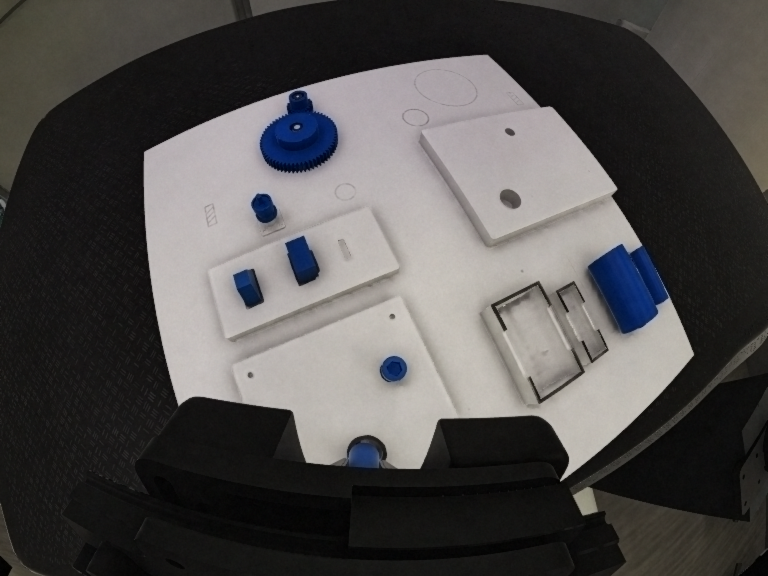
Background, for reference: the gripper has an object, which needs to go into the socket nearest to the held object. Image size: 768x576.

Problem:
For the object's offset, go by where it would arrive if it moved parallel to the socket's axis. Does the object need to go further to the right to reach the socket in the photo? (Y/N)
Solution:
Y

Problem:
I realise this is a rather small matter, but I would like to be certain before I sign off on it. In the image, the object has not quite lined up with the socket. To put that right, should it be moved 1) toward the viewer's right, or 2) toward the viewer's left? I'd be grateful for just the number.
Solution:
1

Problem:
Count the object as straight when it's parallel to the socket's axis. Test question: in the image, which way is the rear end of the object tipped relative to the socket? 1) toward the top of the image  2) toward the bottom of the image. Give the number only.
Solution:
2
